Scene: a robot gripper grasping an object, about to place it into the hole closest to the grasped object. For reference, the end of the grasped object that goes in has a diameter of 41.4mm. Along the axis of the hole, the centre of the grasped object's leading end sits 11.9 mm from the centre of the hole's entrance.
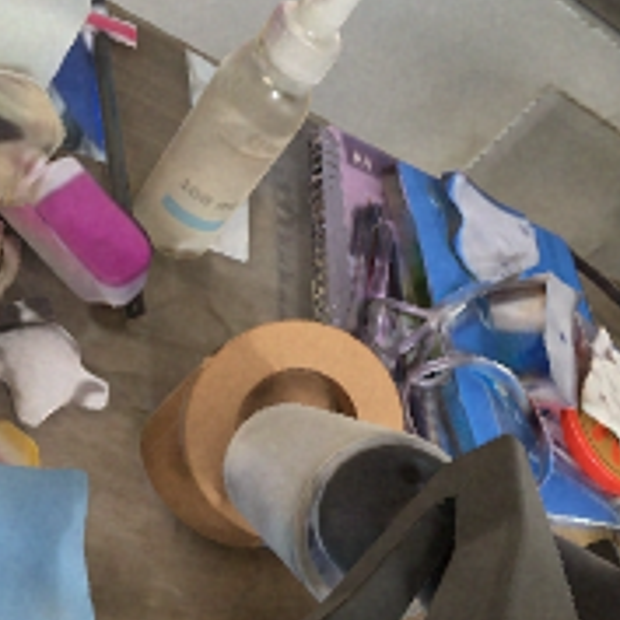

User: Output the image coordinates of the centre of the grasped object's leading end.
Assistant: (288, 467)

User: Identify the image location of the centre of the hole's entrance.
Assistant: (298, 431)

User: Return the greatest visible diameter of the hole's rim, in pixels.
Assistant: 127 px

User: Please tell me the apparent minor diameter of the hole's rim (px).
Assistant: 123 px

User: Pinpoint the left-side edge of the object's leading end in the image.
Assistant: (222, 470)

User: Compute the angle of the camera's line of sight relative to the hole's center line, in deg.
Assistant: 11 degrees

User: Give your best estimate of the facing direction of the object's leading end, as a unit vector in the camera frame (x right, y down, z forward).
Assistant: [-0.35, -0.09, 0.93]

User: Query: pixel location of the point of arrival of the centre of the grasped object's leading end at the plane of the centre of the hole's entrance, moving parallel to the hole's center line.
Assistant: (281, 464)

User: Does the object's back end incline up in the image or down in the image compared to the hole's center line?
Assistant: down

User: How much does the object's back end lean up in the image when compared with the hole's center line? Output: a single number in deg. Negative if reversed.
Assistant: -4

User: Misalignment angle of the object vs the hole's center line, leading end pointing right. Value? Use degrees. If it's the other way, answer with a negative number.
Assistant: -3

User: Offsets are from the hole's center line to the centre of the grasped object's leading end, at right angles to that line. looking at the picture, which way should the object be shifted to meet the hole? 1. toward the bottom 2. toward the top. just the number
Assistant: 2

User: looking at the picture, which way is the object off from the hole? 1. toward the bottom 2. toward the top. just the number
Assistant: 1
